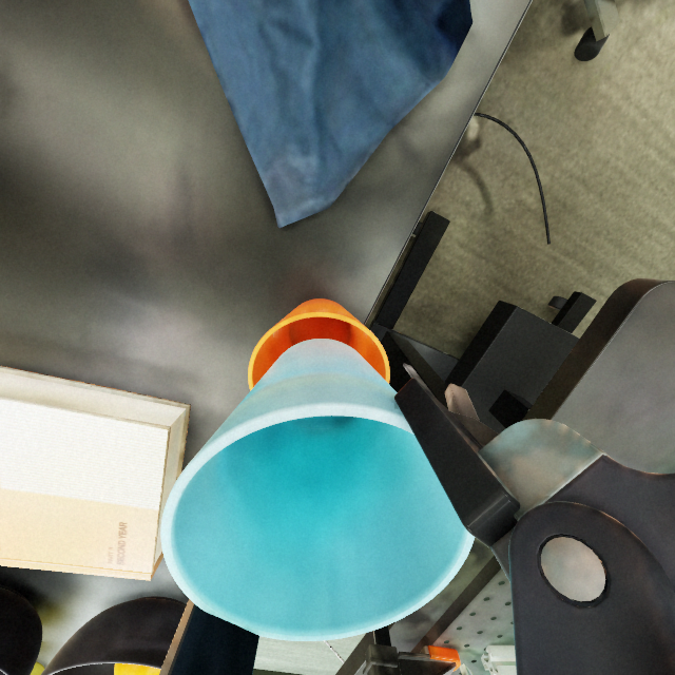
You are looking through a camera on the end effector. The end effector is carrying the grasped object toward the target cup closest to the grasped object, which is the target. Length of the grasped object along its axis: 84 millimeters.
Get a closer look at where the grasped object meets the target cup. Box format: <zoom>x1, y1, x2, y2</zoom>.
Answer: <zoom>120, 255, 540, 675</zoom>
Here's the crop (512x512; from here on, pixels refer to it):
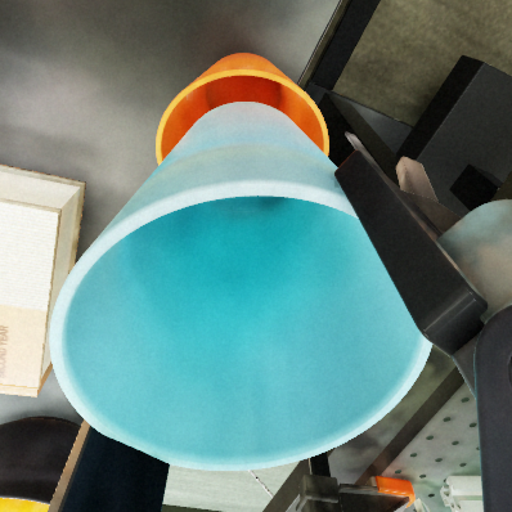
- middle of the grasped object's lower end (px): (244, 159)
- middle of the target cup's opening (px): (243, 153)
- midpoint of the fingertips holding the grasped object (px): (247, 273)
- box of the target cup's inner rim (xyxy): [161, 75, 323, 218]
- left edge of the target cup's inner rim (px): (161, 153)
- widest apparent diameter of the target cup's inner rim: 162 px
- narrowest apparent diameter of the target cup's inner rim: 141 px
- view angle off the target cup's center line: 30 degrees
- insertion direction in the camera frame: [-0.06, -0.35, 0.93]
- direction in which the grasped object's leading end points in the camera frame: [-0.08, -0.30, 0.95]
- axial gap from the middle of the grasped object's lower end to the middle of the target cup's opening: 4.4 mm
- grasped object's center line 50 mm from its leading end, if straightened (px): (244, 245)
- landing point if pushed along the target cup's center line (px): (244, 154)
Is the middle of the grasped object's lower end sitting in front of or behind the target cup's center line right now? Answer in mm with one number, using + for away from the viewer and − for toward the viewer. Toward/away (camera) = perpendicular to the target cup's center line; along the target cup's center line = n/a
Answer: +0.9
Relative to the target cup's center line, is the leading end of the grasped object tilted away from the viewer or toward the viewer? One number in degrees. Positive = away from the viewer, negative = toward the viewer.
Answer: +3
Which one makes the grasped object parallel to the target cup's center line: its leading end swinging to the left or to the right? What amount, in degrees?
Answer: right, 1 degree
